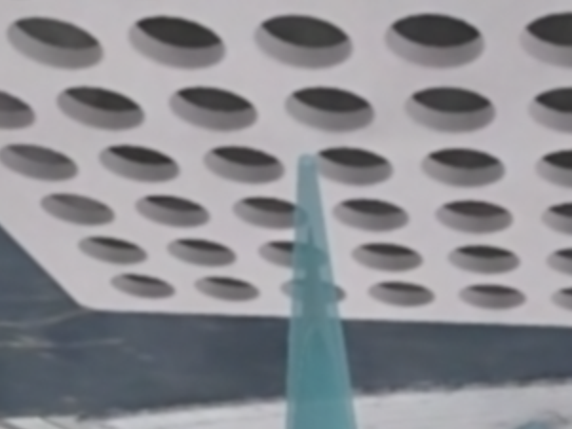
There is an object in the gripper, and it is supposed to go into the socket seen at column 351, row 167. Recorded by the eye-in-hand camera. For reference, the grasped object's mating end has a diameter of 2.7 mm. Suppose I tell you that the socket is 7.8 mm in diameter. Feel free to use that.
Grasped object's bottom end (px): (306, 159)
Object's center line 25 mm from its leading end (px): (319, 390)
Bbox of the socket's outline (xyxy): [311, 148, 392, 186]
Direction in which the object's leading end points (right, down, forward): [-0.06, -0.89, 0.45]
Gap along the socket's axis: 1.9 mm
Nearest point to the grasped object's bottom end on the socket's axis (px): (349, 186)
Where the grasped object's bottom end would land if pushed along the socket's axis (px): (308, 140)
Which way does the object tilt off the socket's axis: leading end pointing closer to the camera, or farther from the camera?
Farther
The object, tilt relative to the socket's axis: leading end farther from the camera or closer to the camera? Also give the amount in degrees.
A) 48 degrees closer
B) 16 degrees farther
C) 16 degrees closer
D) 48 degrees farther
B
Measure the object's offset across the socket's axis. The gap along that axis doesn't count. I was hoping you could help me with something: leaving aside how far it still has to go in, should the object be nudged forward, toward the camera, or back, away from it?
back
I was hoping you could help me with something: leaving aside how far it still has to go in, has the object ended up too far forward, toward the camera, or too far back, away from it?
forward
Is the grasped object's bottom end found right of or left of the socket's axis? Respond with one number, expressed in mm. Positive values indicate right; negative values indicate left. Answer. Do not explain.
-4.3
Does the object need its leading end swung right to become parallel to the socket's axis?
Yes
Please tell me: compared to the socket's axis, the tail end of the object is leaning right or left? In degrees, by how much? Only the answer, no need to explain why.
Right, 8 degrees
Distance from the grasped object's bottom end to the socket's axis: 6.0 mm
